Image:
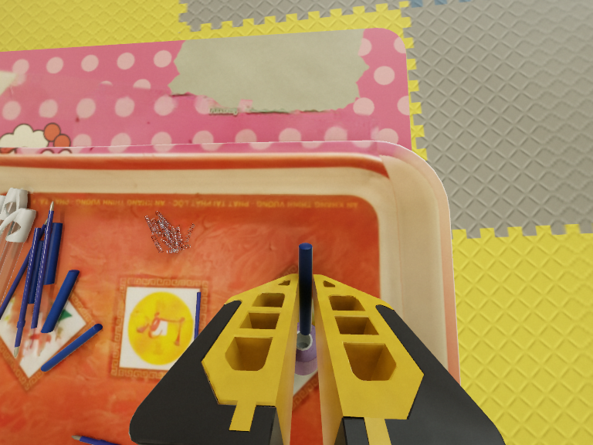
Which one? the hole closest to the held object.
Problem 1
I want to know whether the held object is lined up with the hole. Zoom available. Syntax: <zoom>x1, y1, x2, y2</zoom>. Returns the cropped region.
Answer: <zoom>260, 290, 360, 390</zoom>
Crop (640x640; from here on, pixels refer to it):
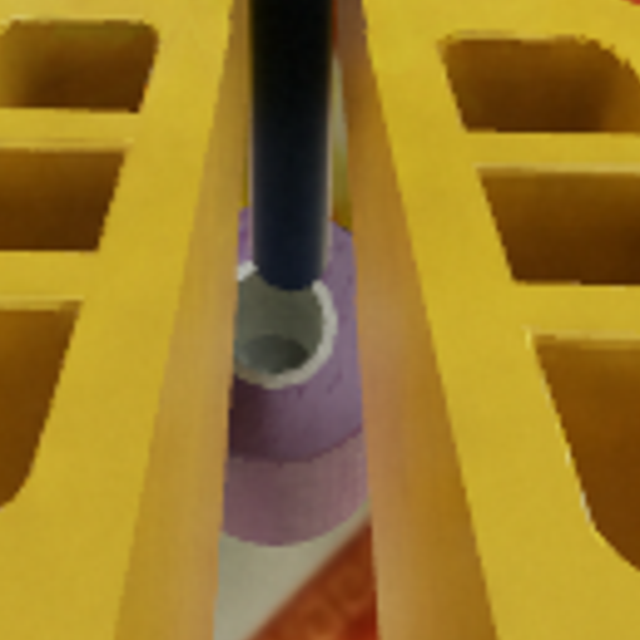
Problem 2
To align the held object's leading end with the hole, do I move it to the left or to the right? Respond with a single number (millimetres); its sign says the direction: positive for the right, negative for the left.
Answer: -1.5
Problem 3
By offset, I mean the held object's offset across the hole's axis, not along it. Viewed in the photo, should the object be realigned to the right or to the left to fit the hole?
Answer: Left
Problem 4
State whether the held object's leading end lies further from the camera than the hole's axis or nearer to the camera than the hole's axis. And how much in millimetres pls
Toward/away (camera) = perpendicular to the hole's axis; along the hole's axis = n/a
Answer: nearer, 2.5 mm
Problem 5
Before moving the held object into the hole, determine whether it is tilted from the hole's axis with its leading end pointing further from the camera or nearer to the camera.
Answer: nearer
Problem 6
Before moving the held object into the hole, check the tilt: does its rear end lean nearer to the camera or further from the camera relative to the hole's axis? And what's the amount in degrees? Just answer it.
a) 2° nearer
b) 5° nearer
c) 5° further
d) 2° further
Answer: c
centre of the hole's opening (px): (273, 319)
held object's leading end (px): (289, 259)
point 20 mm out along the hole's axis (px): (273, 183)
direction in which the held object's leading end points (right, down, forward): [0.02, 0.94, 0.35]
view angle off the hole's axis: 31°
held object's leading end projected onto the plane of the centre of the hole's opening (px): (288, 347)
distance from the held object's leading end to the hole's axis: 2.9 mm
